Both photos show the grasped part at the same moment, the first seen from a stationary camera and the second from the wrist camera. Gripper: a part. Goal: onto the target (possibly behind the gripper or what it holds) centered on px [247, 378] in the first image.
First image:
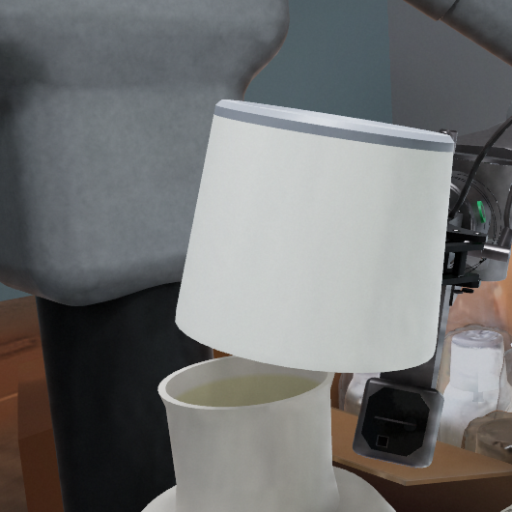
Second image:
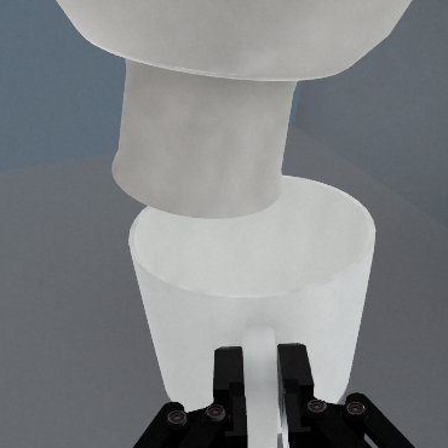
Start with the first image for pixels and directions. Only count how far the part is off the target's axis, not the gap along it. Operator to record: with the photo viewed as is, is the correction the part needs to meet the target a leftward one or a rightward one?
Leftward
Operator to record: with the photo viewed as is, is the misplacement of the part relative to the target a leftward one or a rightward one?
Rightward
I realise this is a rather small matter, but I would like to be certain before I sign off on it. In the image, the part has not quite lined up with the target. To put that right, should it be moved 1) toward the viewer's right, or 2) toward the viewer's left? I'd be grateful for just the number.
2
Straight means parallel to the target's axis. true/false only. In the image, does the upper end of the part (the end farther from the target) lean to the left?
false
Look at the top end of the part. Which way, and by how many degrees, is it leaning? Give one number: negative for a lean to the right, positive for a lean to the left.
-11.3°
